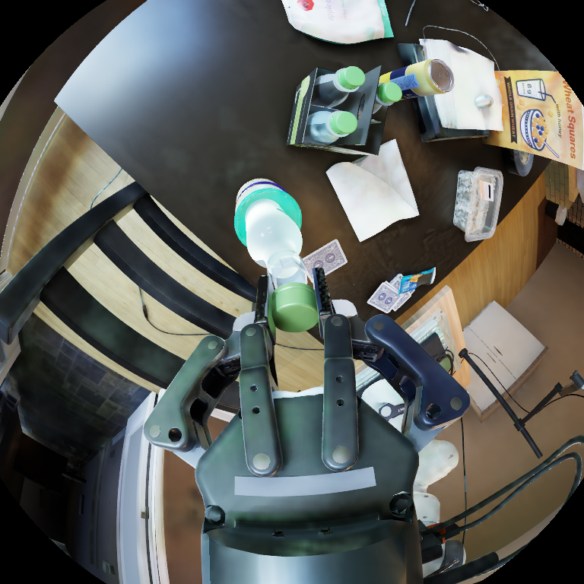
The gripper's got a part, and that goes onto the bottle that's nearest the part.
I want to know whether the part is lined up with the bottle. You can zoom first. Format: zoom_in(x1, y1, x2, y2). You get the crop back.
zoom_in(250, 230, 350, 330)
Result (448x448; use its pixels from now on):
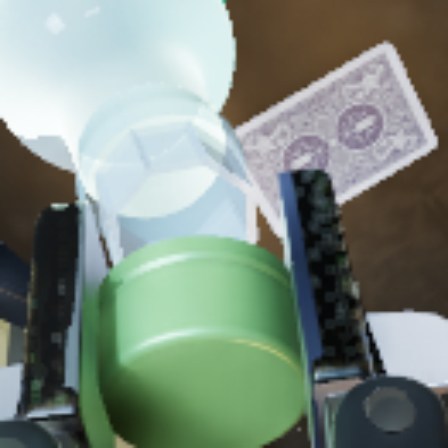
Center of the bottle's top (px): [183, 227]
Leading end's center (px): [197, 306]
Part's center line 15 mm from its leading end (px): [203, 397]
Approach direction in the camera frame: [-0.21, -0.53, 0.82]
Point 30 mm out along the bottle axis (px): [238, 354]
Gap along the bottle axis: 11.2 mm
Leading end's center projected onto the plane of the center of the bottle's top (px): [180, 263]
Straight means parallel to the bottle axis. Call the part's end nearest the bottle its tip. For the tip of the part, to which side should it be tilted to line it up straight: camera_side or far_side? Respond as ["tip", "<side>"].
["tip", "far_side"]
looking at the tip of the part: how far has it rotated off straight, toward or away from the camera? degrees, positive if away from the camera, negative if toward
-10°
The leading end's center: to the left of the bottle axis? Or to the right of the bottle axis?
Left
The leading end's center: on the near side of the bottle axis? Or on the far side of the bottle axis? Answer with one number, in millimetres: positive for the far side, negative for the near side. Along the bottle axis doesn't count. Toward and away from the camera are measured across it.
5.4
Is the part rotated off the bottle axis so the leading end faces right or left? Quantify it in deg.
Right, 13°
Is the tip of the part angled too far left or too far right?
Too far right
